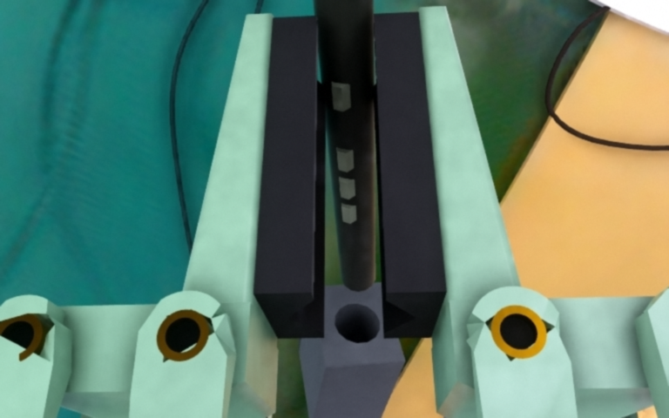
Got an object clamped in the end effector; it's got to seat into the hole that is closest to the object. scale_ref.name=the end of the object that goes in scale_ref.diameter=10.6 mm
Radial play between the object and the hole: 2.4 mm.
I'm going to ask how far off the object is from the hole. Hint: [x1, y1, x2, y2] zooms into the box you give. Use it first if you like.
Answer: [230, 140, 470, 380]
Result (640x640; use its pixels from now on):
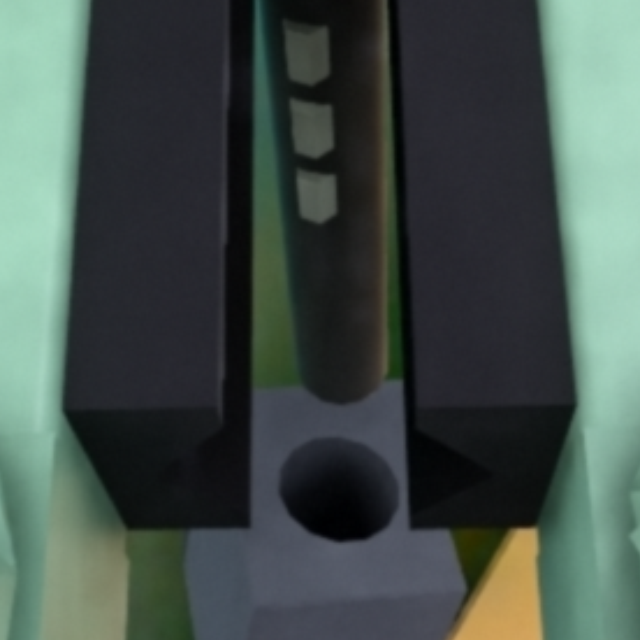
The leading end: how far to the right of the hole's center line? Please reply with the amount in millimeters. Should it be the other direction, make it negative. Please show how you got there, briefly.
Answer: Leading end at (342, 369), hole at (339, 487)
Gap along the axis ≈ 23.3 mm
Pushed straight in, it lands at (311, 486)
Its miss has a component of 27.0 px to the left
Scale that way ≈ 8.03 px/mm
Offset = 27.0 / 8.03 = 3.4 mm
So: -3.4
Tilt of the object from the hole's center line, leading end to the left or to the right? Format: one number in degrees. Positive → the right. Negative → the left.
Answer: 9
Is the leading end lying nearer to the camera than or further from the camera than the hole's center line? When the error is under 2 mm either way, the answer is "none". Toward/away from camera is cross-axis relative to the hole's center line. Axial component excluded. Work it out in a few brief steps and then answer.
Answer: Leading end at (342, 369), hole at (339, 487)
Gap along the axis ≈ 23.3 mm
Pushed straight in, it lands at (311, 486)
Its miss has a component of 5.8 px nearer to the camera
Scale that way ≈ 6.67 px/mm
Offset = 5.8 / 6.67 = 0.9 mm
So: none
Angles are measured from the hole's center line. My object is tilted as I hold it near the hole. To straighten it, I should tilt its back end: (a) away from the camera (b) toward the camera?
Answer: a
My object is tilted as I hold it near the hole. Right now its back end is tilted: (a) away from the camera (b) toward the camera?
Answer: b
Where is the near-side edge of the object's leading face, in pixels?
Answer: (332, 410)
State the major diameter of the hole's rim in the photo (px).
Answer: 123
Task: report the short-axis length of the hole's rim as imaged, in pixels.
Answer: 101
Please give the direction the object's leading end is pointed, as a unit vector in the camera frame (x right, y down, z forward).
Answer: [0.06, 0.62, 0.79]
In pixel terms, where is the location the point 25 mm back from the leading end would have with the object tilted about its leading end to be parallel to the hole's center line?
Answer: (382, 218)
